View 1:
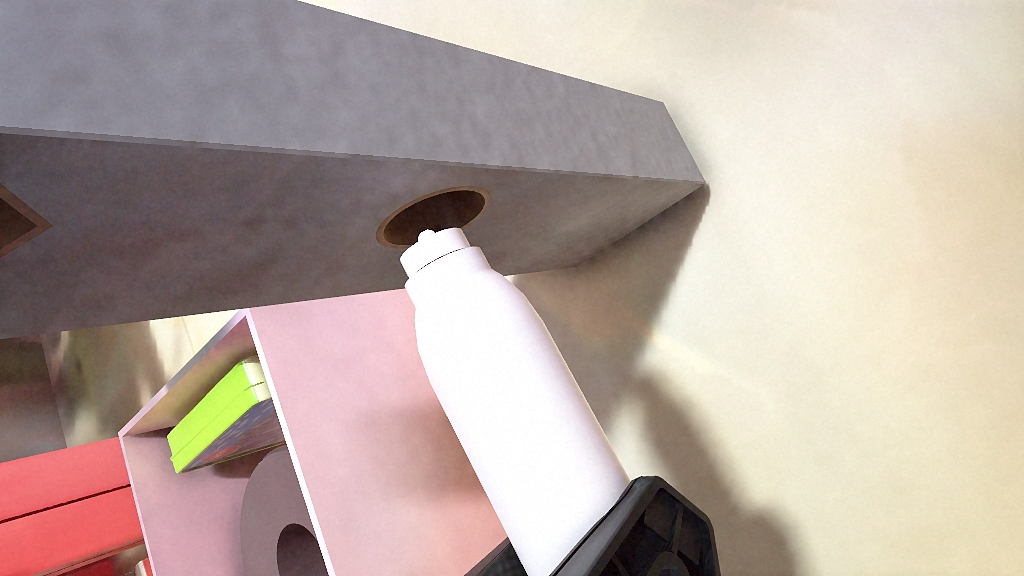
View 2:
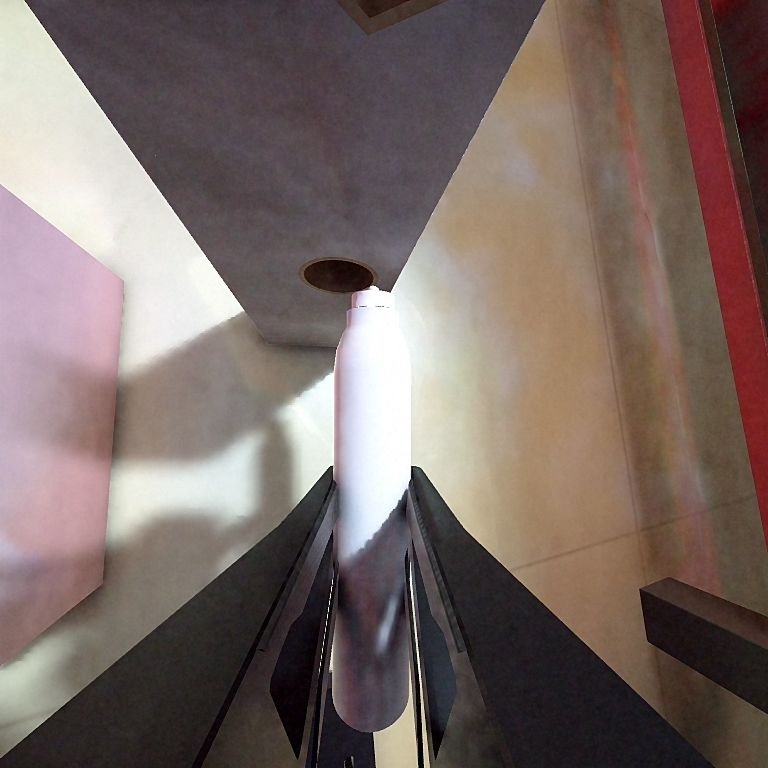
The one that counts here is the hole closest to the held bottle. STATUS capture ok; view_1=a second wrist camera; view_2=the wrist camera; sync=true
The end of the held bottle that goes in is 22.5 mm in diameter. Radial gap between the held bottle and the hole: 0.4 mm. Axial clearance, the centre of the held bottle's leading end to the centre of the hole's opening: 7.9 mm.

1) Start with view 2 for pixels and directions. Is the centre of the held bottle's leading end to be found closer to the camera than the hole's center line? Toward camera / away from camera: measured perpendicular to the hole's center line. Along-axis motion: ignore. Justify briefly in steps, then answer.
View 2: leading end at [373, 286], hole at [339, 278]
View 1: leading end at [423, 231], hole at [435, 219]
Let g be the gap along the axis, d the offset away from view 2's camera, and s the offset to the right in view 2
s ≈ 10.7 mm
In view 2 it looks 1.6 mm out along the axis: 0.9 g + 0.44 d - 0.02 s = 1.6
In view 1 it looks -2.8 mm across the axis (right is positive): 0.79 d + 0.62 s = -2.8
Solving: g = 7.9 mm, d = -11.9 mm
Answer: yes

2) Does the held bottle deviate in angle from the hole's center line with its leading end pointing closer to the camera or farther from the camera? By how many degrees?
closer, 7°

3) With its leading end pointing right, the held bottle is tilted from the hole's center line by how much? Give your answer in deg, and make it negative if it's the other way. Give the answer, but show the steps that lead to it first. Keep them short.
Leading end at [373, 286]
50 mm back along its center line: [372, 453]
If it were straight, that would be at [372, 457]
The difference has a component of 1.0 px right
At about 3.46 px/mm, that's 1.0 / 3.46 = 0.3 mm
Its back end leans asin(0.3 / 50) = 0° that way
Answer: 0
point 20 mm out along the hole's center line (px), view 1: [468, 302]
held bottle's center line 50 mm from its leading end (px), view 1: [553, 476]
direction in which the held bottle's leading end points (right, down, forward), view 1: [-0.47, -0.87, 0.15]
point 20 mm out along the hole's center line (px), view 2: [338, 335]
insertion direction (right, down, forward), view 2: [0.00, -0.99, 0.12]
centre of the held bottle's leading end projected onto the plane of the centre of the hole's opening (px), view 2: [373, 261]
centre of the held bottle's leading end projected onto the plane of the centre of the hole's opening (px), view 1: [409, 194]
